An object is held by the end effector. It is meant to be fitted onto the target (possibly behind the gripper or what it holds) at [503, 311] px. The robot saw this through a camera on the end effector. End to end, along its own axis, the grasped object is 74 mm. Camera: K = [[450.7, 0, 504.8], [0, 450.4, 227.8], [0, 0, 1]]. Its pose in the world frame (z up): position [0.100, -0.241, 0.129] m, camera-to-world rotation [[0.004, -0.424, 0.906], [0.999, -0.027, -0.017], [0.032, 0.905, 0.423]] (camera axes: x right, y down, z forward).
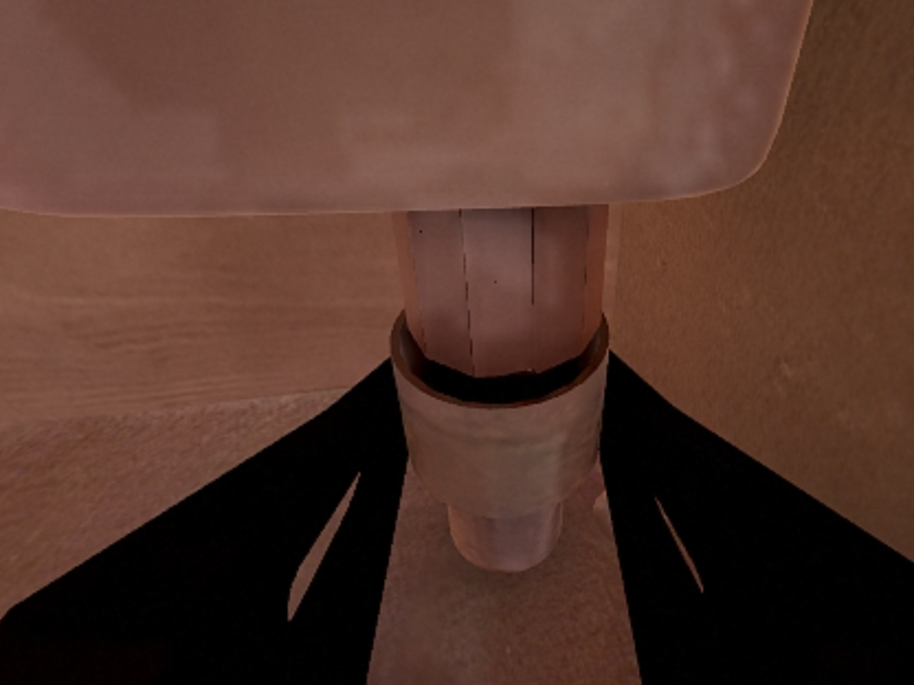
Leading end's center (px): (499, 324)
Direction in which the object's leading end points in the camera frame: [-0.02, -0.89, -0.46]
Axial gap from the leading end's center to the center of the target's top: 2.0 mm
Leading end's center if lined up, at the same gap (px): (504, 319)
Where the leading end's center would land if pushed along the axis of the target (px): (499, 316)
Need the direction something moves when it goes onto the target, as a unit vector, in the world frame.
[0.00, 0.00, -1.00]
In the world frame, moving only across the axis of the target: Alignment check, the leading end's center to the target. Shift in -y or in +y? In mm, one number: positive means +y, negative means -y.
0.9
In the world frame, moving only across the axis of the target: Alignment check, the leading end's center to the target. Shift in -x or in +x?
+x
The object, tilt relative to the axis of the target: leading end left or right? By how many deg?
Right, 1 degree
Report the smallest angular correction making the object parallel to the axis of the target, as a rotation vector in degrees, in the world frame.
[-1, -2, 0]
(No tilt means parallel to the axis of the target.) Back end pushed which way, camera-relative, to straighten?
Toward the camera.
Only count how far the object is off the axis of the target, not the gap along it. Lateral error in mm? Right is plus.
-1.0 mm
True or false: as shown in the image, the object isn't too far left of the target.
False
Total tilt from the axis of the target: 2 degrees
